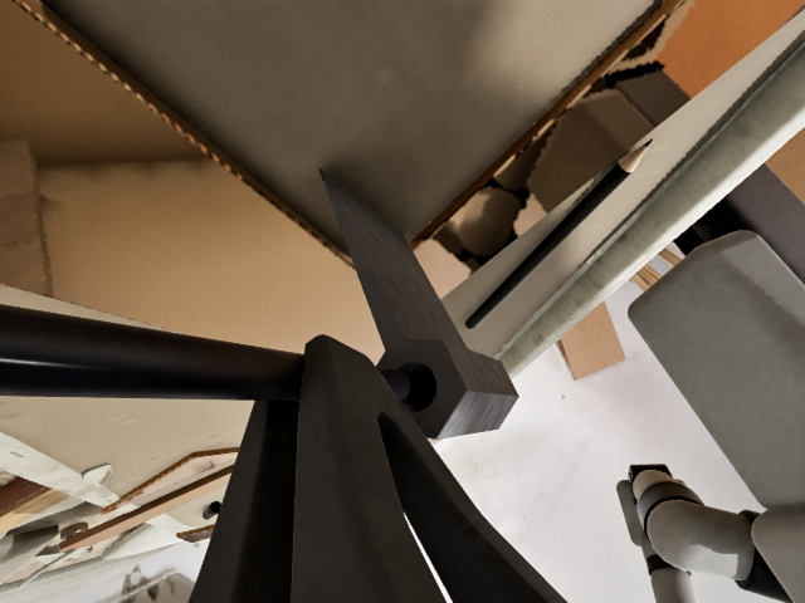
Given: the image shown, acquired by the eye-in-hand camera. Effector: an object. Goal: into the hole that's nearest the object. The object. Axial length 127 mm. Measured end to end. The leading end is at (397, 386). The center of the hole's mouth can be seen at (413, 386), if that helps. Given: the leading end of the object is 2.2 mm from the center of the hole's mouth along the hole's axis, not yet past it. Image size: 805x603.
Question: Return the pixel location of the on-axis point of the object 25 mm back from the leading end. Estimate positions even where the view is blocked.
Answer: (338, 381)
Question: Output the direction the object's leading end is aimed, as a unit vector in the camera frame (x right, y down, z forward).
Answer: [0.41, 0.20, 0.89]
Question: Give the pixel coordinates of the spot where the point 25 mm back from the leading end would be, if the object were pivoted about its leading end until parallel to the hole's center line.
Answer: (338, 380)
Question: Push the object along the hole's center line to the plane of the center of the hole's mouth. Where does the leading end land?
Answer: (401, 386)
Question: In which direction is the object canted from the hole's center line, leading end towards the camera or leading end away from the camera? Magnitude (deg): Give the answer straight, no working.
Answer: 0 degrees
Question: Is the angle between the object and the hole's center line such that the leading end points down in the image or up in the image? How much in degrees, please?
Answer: 0 degrees
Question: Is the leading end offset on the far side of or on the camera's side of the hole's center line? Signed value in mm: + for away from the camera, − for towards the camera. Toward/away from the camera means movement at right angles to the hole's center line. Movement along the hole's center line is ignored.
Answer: 2.9
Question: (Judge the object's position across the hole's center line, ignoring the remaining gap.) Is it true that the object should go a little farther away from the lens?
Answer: No
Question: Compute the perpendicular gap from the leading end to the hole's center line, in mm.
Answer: 2.9
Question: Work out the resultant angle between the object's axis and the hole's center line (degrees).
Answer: 0
